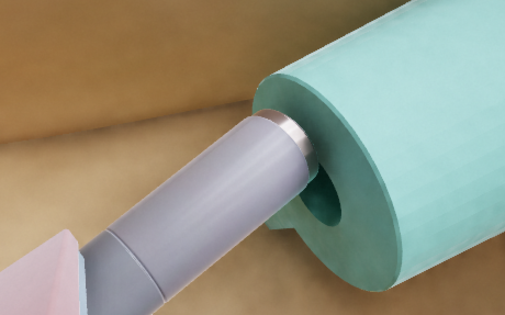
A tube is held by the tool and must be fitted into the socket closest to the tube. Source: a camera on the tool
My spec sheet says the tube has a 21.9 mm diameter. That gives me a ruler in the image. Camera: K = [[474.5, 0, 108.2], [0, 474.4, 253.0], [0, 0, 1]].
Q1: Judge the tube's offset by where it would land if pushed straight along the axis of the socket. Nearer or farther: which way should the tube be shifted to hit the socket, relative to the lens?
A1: Farther
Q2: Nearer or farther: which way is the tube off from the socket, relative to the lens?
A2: Nearer
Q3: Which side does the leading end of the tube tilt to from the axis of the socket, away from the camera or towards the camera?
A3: Away
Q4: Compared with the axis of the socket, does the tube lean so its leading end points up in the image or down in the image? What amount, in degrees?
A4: Up, 11°
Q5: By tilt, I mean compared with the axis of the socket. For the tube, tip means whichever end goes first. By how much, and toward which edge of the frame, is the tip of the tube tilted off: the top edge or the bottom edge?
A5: 11° toward the top edge
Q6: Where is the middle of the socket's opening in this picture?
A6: (313, 187)
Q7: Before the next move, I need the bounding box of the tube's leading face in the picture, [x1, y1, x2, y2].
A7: [252, 108, 320, 180]
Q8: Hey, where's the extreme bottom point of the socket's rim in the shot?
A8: (333, 226)
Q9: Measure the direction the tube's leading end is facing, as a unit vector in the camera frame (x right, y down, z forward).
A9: [0.78, -0.62, 0.10]
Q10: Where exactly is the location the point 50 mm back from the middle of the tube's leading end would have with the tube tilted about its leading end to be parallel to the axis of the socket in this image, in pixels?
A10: (99, 241)
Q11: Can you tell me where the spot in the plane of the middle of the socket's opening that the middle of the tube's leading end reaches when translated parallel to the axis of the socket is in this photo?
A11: (302, 136)
